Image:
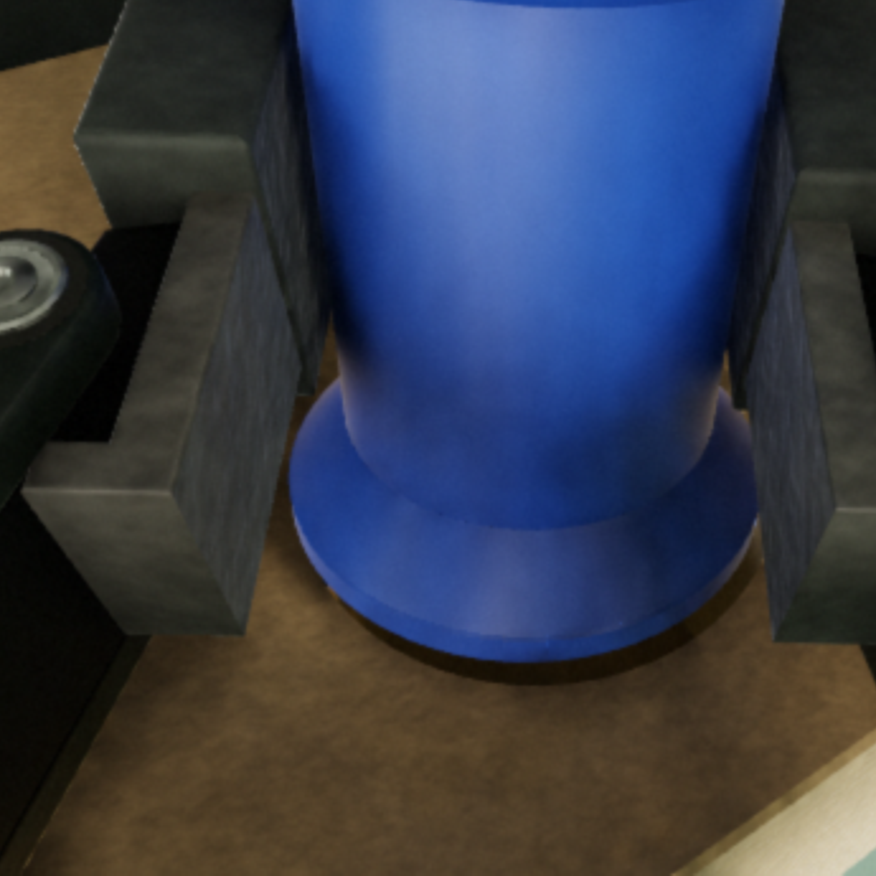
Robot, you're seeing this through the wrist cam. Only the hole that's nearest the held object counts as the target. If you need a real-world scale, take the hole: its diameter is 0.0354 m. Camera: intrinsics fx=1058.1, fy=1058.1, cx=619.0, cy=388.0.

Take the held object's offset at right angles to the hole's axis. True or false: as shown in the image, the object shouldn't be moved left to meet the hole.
True

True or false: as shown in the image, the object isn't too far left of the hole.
False

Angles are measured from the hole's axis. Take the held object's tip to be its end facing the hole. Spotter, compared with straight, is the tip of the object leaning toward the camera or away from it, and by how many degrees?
Toward the camera, 9°

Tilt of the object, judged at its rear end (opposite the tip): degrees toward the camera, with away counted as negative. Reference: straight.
-9°

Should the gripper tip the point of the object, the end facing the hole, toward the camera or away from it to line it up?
Away from it

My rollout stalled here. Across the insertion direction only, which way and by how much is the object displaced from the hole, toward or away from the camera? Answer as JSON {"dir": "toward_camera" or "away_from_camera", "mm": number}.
{"dir": "toward_camera", "mm": 3}

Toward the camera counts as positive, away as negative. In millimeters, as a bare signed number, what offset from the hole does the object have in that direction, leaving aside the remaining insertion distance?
3

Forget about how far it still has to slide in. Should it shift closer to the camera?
No
